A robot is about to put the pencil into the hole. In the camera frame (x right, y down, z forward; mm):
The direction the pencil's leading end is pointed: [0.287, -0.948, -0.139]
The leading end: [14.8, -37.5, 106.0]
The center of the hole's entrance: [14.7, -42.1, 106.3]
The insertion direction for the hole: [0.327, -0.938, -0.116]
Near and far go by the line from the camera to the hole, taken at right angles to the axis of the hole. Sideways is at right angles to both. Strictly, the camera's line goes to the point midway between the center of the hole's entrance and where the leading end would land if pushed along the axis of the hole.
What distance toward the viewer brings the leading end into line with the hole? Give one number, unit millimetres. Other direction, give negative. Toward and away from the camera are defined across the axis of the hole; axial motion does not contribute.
-0.8

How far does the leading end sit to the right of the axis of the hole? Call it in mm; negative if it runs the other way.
1.6

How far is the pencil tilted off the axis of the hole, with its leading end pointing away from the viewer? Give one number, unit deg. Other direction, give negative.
-1

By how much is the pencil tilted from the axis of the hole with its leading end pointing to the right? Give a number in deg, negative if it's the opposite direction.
-2
